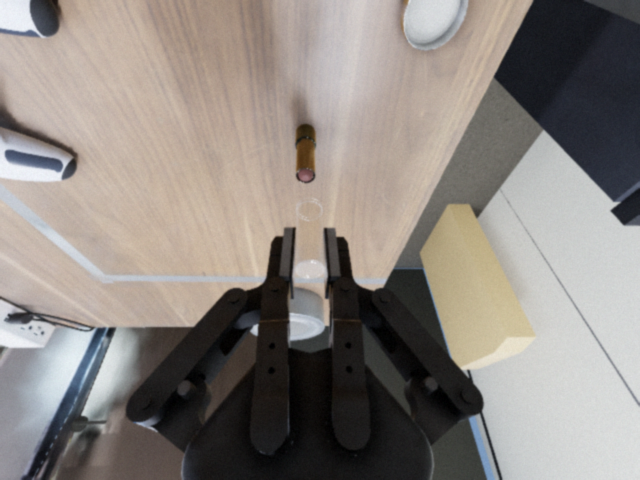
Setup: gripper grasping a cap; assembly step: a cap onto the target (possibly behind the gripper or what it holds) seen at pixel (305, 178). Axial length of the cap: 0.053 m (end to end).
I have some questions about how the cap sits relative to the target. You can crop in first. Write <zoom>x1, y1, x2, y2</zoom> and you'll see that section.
<zoom>240, 150, 340, 250</zoom>
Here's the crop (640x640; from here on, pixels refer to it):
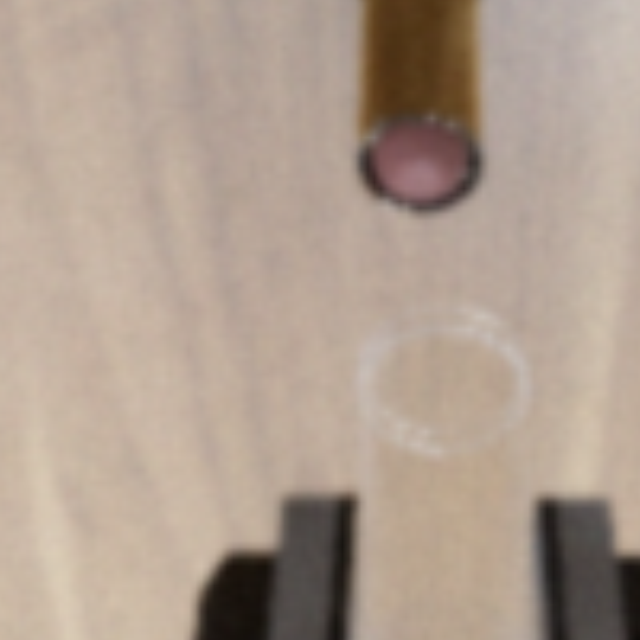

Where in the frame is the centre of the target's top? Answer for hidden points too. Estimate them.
(420, 182)

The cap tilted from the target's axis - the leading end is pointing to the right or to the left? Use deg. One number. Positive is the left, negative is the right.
0

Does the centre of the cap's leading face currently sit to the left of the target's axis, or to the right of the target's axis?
right

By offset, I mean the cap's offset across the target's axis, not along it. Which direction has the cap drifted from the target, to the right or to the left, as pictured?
It has drifted to the right.

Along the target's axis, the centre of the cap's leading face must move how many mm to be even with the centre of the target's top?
31.3 mm

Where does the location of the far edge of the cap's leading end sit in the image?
(442, 433)

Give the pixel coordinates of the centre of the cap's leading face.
(442, 372)

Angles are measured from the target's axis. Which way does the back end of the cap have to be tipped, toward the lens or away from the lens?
Away from the lens

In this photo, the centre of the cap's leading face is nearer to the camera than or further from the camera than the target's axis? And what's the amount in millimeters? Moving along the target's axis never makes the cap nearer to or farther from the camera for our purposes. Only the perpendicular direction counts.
0.1 mm nearer

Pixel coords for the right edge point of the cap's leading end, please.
(526, 372)

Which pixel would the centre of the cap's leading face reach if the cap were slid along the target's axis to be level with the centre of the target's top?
(440, 181)

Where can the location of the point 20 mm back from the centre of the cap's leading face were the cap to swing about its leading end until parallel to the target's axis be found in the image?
(444, 515)

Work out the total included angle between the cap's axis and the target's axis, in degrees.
4
